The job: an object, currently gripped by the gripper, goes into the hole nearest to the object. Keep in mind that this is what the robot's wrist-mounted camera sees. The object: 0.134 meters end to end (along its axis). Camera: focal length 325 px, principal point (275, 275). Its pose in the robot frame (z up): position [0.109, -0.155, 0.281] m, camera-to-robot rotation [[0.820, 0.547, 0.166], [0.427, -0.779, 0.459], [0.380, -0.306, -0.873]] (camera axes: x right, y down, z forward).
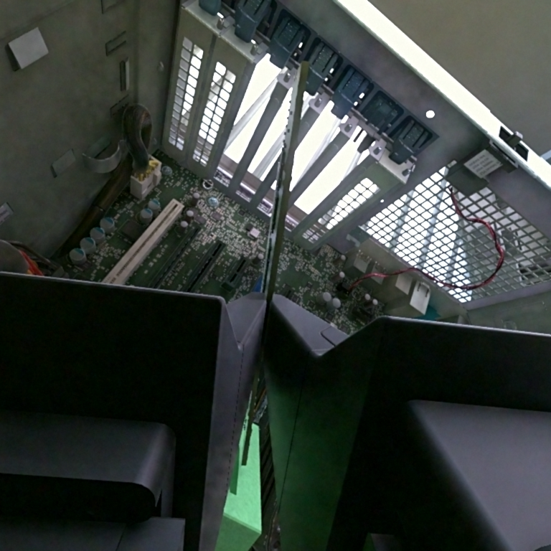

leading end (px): (246, 431)
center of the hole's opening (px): (234, 459)
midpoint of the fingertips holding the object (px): (263, 309)
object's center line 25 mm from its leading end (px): (252, 388)
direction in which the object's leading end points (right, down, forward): [-0.14, 0.89, 0.44]
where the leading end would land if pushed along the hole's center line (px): (237, 443)
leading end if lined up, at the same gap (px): (244, 446)

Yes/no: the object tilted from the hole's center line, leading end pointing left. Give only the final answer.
no

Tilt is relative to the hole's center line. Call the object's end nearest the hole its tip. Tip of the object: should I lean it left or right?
Left.

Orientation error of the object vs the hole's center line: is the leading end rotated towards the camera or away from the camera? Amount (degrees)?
26 deg away

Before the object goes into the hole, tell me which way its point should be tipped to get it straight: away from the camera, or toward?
Toward

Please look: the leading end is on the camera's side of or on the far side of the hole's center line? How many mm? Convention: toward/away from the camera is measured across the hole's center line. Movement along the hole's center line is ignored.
9.4 mm to the far side

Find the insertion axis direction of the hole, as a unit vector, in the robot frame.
[0.00, -0.82, -0.57]

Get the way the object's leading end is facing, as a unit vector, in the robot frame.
[0.44, -0.55, -0.71]

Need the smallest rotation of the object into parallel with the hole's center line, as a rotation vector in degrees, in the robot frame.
[-16, 15, -22]
